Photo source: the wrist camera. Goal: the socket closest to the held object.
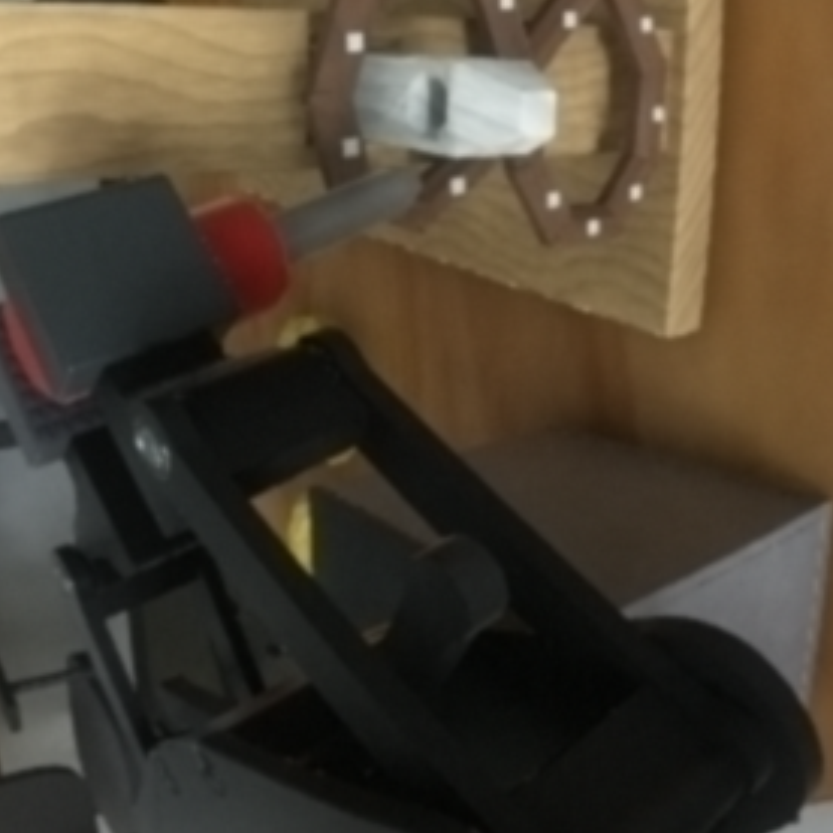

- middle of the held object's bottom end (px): (415, 182)
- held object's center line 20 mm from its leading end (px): (300, 231)
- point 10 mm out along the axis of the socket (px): (366, 105)
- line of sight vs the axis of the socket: 54 degrees
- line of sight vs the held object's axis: 48 degrees
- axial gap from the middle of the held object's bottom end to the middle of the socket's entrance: 0.006 m
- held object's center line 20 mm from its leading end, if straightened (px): (280, 190)
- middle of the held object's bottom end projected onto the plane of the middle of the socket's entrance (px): (450, 179)
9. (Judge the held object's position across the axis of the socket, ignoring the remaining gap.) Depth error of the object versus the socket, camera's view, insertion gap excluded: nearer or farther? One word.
nearer
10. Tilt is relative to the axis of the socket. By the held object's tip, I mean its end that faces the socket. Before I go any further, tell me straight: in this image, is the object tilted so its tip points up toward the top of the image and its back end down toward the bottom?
Yes
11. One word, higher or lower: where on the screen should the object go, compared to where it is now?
higher
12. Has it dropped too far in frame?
Yes
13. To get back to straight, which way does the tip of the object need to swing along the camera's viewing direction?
Toward the camera
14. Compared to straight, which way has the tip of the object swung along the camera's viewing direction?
Away from the camera
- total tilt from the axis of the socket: 17 degrees
